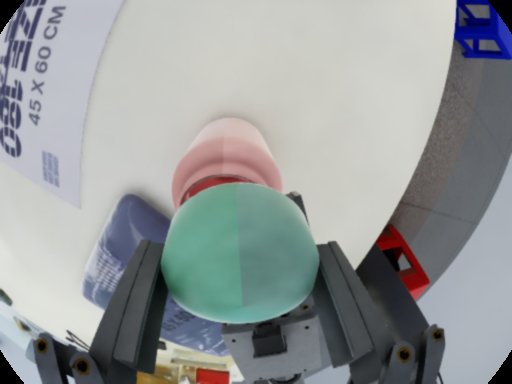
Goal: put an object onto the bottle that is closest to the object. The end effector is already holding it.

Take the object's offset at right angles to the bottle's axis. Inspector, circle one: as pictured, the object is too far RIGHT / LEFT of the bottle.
Right
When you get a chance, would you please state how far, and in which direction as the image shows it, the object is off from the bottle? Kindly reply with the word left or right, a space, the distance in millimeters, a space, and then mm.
right 7.7 mm
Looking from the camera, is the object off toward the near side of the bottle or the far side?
Far side
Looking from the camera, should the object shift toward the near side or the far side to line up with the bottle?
Near side
